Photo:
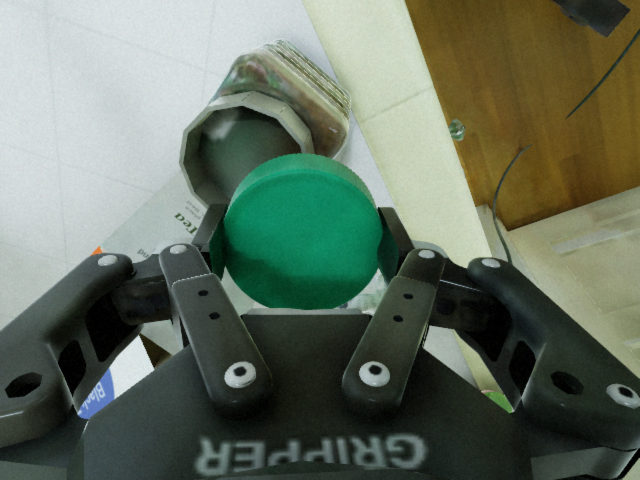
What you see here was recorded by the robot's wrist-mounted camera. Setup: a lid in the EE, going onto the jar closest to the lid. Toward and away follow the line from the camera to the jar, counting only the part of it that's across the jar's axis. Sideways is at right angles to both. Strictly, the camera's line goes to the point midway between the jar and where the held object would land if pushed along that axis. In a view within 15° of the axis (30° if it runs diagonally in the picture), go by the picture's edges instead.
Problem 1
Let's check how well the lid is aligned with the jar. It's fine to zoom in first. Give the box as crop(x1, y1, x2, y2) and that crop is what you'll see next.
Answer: crop(120, 70, 490, 440)
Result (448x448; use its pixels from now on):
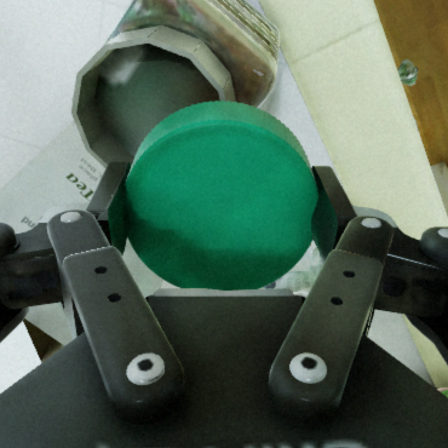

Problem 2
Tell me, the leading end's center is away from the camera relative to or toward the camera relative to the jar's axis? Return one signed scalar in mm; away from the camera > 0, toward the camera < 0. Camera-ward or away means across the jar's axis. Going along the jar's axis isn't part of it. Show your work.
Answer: Leading end at [222, 189], jar at [150, 121]
Gap along the axis ≈ 9.7 mm
Pushed straight on, it lands at [225, 177]
Its miss has a component of 18.2 px away from the camera
Scale that way ≈ 2.33 px/mm
Offset = 18.2 / 2.33 = 7.8 mm
=> 7.8

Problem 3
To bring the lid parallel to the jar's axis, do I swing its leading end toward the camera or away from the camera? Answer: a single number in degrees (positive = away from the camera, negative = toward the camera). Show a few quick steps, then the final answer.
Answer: Leading end at [222, 189]
20 mm back along its center line: [222, 215]
If it were straight, that would be at [213, 220]
The difference has a component of 7.3 px toward the camera
At about 2.49 px/mm, that's 7.3 / 2.49 = 2.9 mm
Its rear end leans asin(2.9 / 20) = 8° that way, so its leading end points away from the camera
=> -8

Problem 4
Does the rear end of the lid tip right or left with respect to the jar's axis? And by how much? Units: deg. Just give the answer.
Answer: 5° right

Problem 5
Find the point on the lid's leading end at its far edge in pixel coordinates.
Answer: [187, 258]

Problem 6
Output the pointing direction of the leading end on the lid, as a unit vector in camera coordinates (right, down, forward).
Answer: [-0.04, -0.46, 0.89]
